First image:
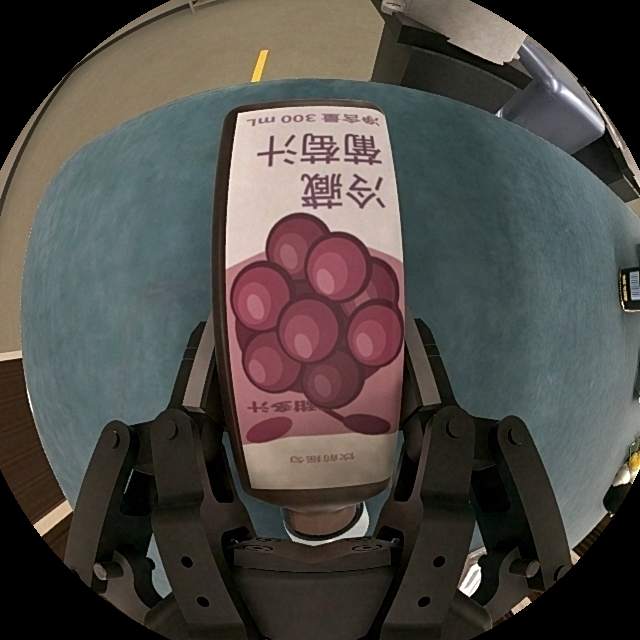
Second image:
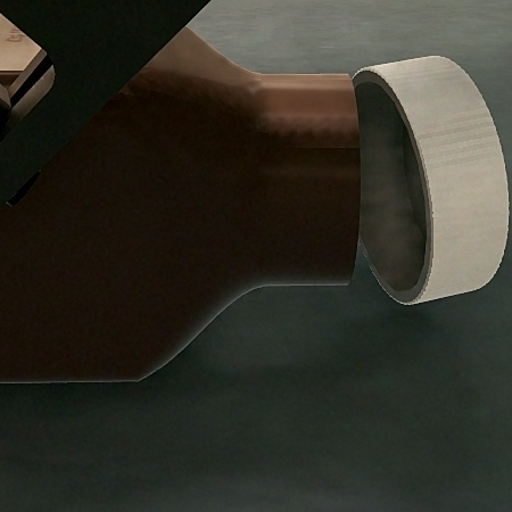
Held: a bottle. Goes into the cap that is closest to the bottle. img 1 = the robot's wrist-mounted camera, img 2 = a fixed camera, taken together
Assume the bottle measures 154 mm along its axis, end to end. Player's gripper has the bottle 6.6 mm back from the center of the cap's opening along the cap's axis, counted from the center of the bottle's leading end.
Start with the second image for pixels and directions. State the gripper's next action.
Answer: Tilt the bottle's tail end 11° toward the bottom of the picture and 10° to the near side, pivoting on its leading end. Move the bottle 2 mm toward the bottom of the picture and 2 mm to the far side. Then push it straight in.
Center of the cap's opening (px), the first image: (322,511)
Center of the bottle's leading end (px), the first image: (318,506)
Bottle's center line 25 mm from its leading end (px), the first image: (316,469)
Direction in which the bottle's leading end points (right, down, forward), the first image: [0.03, 0.99, 0.10]
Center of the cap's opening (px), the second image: (381,188)
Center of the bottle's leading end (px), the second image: (345,180)
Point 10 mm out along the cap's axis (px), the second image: (325,199)
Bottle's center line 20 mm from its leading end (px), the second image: (224,181)
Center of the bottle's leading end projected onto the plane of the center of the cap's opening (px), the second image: (382,173)
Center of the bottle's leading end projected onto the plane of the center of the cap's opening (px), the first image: (322,515)
